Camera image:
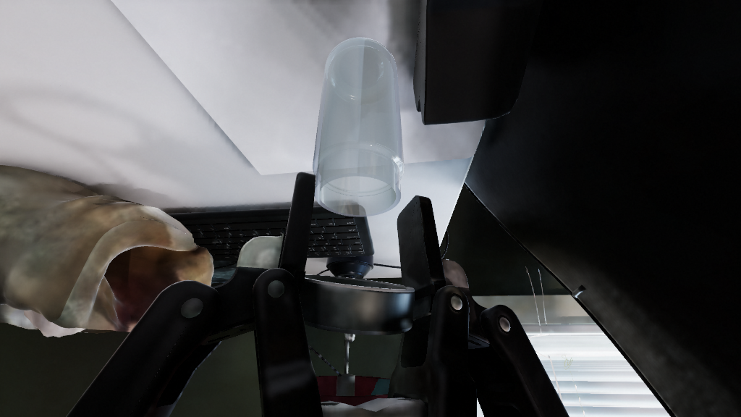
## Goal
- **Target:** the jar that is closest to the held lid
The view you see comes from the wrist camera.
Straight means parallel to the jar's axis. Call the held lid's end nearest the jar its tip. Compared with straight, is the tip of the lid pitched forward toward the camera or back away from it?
The tip is pitched forward toward the camera.
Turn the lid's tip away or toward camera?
away
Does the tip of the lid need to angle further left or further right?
Further left
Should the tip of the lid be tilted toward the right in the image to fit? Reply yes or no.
no
